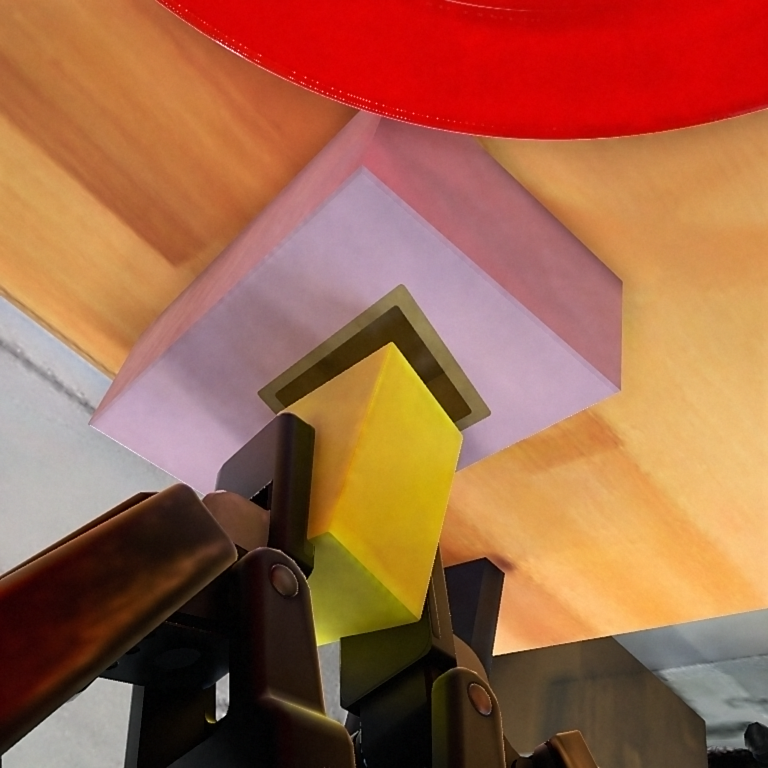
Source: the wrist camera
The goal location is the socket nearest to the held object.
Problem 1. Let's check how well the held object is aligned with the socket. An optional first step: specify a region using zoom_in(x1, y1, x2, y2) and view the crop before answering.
zoom_in(110, 300, 530, 720)
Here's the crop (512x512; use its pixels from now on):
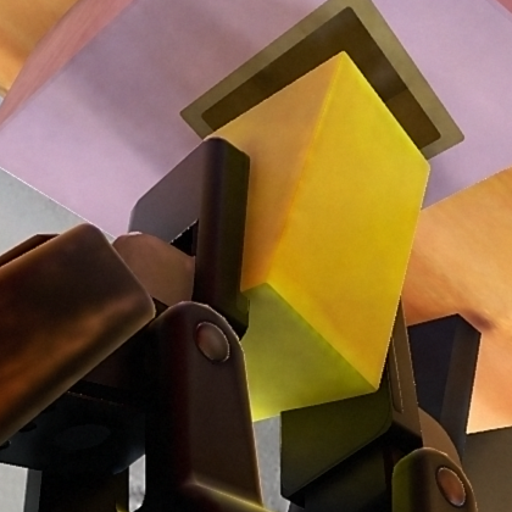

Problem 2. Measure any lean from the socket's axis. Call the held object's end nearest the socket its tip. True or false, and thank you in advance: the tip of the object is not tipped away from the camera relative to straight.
True

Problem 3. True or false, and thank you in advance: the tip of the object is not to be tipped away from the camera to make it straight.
False

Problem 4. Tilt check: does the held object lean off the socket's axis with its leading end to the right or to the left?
Right
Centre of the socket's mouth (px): (317, 125)
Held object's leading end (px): (314, 151)
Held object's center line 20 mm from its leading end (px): (281, 252)
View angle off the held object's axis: 55.1°
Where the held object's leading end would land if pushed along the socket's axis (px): (320, 129)
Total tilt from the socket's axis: 4.0°
